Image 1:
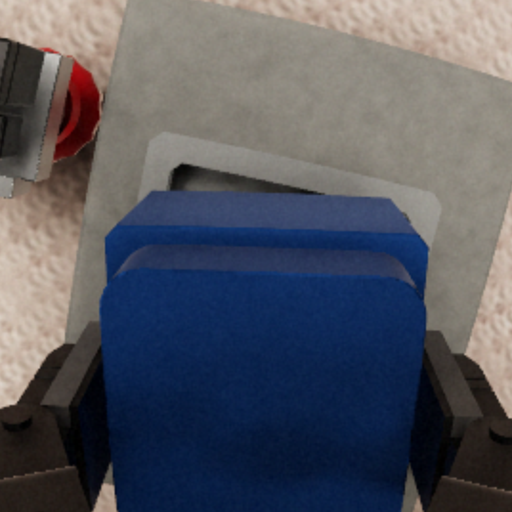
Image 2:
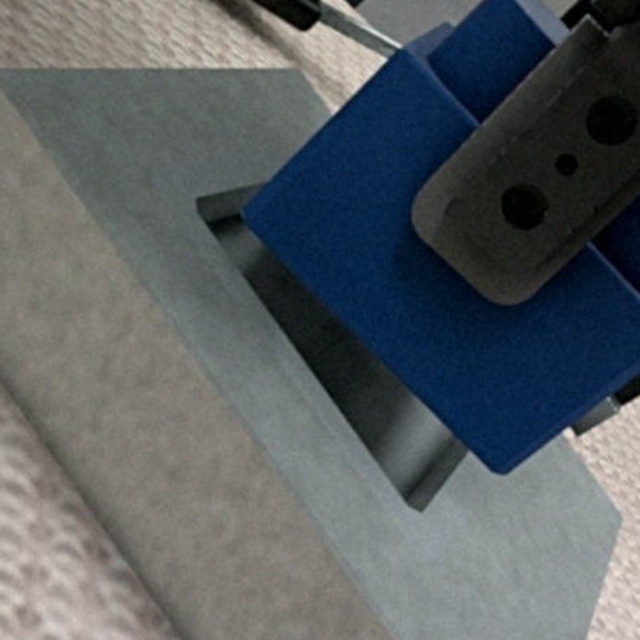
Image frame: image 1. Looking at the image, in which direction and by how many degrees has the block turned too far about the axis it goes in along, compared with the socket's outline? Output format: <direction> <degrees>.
counterclockwise 11
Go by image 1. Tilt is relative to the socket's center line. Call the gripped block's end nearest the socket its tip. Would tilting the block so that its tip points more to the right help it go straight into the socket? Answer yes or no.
no
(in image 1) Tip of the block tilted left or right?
Right
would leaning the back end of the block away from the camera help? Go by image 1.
no
